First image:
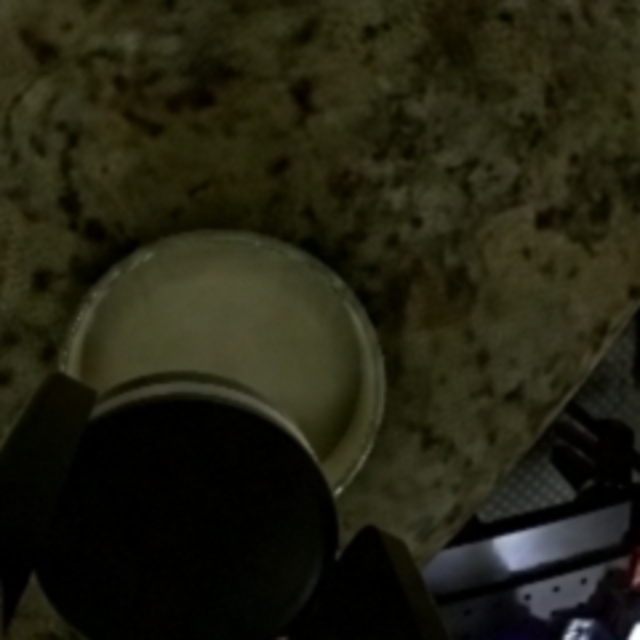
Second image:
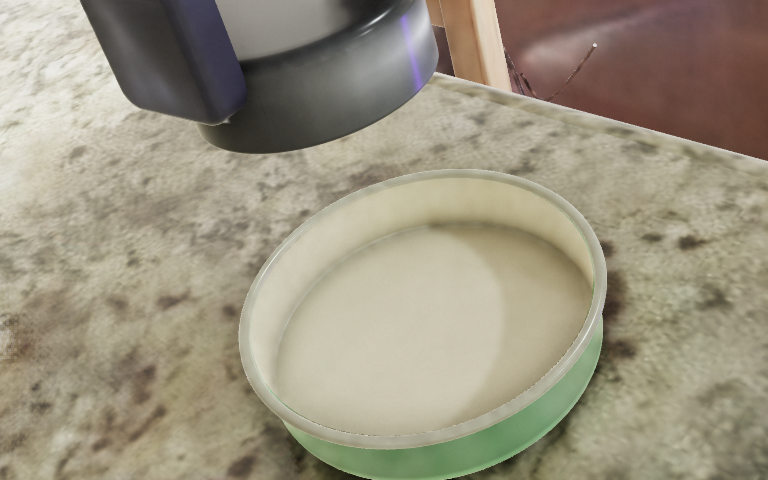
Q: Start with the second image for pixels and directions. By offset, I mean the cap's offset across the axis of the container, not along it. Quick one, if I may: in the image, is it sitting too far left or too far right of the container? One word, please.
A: left
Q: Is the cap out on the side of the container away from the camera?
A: No
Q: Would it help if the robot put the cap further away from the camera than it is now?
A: Yes
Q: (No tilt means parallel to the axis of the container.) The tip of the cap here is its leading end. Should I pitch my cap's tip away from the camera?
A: Yes.
